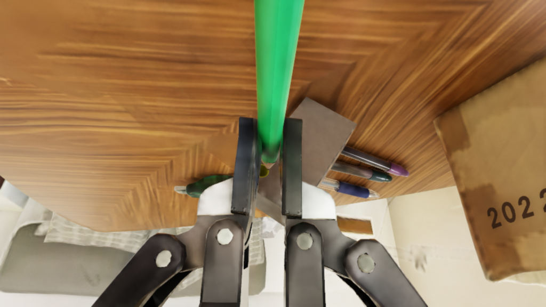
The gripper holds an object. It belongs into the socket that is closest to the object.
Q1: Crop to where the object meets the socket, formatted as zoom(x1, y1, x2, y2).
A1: zoom(220, 110, 320, 210)
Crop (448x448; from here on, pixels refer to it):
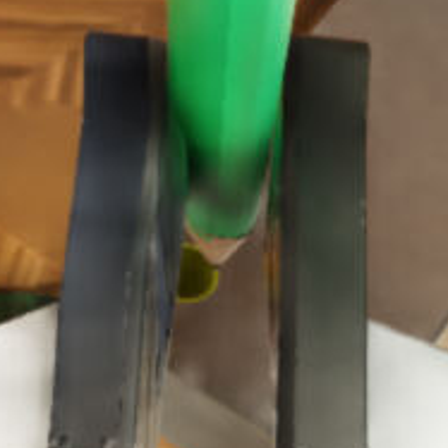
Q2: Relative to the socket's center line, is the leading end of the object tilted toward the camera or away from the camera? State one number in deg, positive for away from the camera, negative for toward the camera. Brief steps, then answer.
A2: Leading end at [214, 267]
50 mm back along its center line: [226, 100]
If it were straight, that would be at [242, 6]
The difference has a component of 88.1 px toward the camera
At about 9.41 px/mm, that's 88.1 / 9.41 = 9.4 mm
Its rear end leans asin(9.4 / 50) = 11° that way, so its leading end points away from the camera
Final answer: 11
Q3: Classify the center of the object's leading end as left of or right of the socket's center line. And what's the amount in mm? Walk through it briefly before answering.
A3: Leading end at [214, 267], socket at [184, 272]
Gap along the axis ≈ 2.1 mm
Pushed straight in, it lands at [213, 275]
Its miss has a component of 29.9 px right
Scale that way ≈ 8.18 px/mm
Offset = 29.9 / 8.18 = 3.7 mm
Final answer: 3.7 mm right
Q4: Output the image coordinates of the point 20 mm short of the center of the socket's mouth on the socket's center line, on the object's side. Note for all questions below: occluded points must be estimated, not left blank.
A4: [189, 189]
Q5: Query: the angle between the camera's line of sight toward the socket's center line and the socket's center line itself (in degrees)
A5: 27
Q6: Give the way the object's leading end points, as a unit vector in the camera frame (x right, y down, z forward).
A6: [-0.04, 0.34, 0.94]
